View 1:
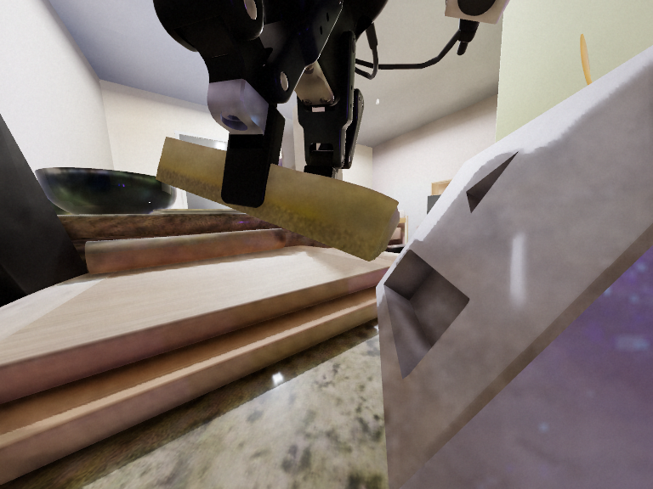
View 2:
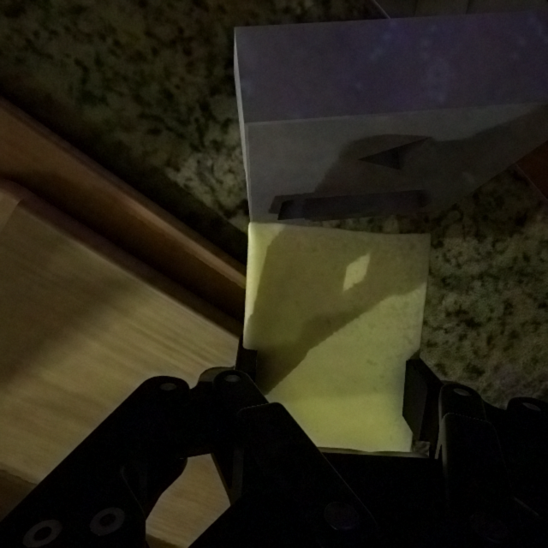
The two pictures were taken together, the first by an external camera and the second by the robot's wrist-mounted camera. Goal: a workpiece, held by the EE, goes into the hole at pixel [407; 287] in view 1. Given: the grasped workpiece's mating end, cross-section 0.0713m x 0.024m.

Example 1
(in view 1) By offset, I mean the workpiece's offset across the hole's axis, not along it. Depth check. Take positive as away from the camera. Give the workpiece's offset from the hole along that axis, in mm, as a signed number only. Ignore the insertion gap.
+14
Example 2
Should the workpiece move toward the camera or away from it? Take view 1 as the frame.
toward
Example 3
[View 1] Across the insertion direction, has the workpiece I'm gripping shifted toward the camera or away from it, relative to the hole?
It has shifted away from the camera.
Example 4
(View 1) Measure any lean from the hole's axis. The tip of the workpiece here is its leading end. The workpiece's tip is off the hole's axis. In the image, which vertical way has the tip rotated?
Up
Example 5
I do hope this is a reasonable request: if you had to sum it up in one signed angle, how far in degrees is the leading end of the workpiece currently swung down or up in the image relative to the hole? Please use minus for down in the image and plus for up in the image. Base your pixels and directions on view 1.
+12.3°
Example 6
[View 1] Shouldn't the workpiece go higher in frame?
No
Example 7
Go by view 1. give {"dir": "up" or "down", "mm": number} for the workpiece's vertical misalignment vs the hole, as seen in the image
{"dir": "up", "mm": 16}
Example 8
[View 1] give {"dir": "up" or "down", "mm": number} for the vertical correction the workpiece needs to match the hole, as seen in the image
{"dir": "down", "mm": 16}
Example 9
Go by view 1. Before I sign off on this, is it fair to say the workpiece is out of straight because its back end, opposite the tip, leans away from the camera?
Yes
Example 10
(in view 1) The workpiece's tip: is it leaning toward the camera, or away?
toward
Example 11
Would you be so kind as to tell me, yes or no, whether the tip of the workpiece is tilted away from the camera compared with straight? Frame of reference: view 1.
No
